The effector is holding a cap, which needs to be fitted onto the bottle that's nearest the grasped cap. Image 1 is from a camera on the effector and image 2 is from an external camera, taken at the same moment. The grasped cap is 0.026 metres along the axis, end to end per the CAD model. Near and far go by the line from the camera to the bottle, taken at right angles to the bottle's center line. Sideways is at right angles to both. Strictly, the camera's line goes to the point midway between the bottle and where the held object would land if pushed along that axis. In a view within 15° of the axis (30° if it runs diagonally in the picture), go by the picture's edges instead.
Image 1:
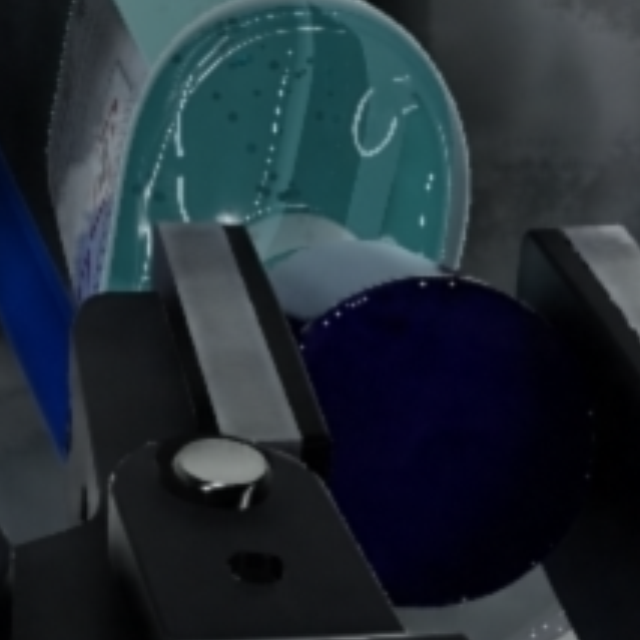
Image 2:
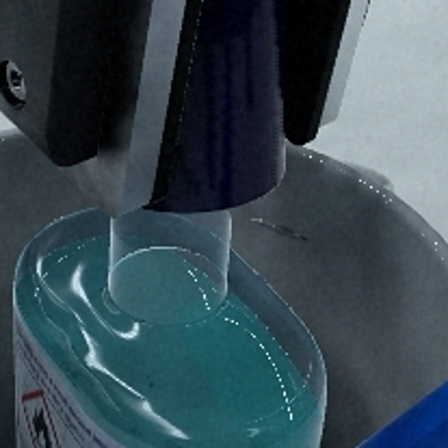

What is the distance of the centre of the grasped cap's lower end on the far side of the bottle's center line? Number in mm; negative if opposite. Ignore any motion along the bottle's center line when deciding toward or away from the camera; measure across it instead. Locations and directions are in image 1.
2
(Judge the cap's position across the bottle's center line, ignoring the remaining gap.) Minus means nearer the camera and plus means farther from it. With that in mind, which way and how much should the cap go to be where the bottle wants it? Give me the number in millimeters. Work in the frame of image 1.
-2 mm
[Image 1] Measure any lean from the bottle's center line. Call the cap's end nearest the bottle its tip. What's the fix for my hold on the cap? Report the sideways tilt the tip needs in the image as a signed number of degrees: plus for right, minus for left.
5°
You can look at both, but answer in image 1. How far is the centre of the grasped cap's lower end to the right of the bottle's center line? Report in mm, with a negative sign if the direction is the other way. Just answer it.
1
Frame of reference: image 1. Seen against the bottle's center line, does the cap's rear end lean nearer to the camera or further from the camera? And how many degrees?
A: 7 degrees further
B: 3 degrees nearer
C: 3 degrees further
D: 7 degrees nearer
D
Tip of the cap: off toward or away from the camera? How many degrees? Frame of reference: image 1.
Away, 7°
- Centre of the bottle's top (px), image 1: (295, 302)
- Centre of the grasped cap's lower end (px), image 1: (348, 380)
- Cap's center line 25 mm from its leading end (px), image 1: (424, 442)
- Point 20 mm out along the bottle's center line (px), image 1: (337, 374)
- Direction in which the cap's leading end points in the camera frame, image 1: [0.00, -0.14, 0.99]
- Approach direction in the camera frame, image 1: [0.01, -0.29, 0.96]
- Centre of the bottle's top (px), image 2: (170, 283)
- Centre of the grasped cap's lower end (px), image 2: (193, 171)
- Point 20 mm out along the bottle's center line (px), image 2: (177, 149)
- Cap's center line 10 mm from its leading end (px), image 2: (189, 94)
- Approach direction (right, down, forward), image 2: [-0.06, 0.91, 0.40]
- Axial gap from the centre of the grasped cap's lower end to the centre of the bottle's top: 17 mm
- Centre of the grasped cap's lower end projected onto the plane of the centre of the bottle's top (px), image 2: (186, 284)
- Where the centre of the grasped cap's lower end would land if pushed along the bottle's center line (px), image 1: (312, 317)
